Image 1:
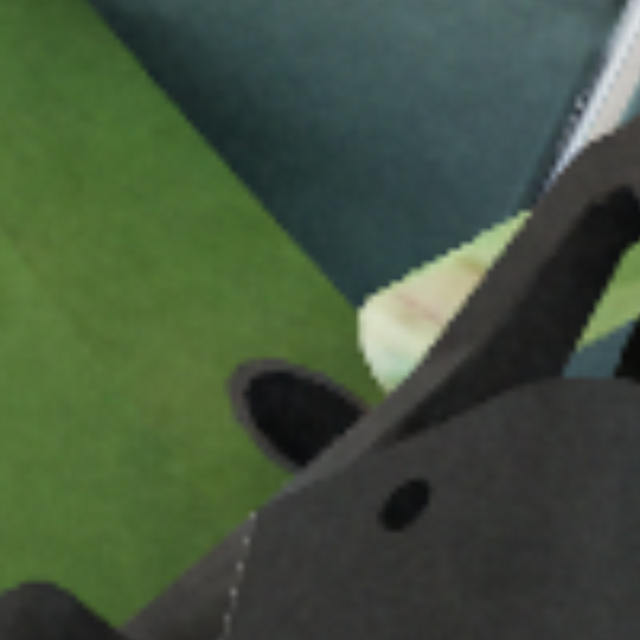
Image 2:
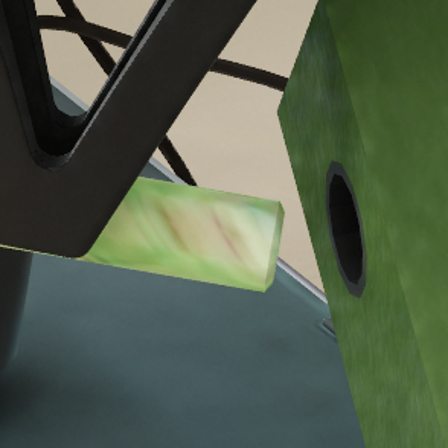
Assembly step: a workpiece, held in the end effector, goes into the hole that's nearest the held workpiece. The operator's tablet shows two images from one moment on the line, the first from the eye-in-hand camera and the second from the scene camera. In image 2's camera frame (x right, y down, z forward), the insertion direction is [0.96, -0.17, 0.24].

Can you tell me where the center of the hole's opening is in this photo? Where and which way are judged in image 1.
(319, 428)
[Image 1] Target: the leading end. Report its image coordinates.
(397, 361)
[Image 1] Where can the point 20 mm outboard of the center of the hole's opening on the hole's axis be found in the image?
(419, 282)
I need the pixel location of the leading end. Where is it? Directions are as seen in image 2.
(278, 247)
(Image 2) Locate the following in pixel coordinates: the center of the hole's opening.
(345, 229)
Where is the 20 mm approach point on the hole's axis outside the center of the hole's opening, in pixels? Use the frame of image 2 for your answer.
(216, 251)
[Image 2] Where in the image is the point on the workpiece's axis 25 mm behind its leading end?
(114, 219)
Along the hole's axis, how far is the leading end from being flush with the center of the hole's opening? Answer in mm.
9.6 mm
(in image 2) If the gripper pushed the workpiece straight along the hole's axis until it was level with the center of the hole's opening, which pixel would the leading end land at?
(339, 236)
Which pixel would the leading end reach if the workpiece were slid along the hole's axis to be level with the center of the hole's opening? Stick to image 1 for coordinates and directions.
(351, 428)
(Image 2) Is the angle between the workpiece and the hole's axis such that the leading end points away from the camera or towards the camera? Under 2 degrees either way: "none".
Towards
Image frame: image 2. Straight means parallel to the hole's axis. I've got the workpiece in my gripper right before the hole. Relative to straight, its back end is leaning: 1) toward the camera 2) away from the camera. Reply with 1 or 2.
2
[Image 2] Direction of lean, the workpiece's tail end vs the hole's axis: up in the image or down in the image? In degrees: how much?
Up, 20 degrees
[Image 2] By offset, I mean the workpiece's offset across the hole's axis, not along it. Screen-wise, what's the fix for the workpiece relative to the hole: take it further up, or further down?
Take it further up on the screen.
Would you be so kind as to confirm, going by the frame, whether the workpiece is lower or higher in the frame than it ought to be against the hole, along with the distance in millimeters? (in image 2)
Lower, 1.0 mm
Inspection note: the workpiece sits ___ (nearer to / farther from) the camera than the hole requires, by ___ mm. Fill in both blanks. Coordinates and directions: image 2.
Farther from, 4.5 mm
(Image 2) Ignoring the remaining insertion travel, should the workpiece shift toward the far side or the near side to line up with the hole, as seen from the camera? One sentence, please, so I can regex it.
It should shift toward the near side.
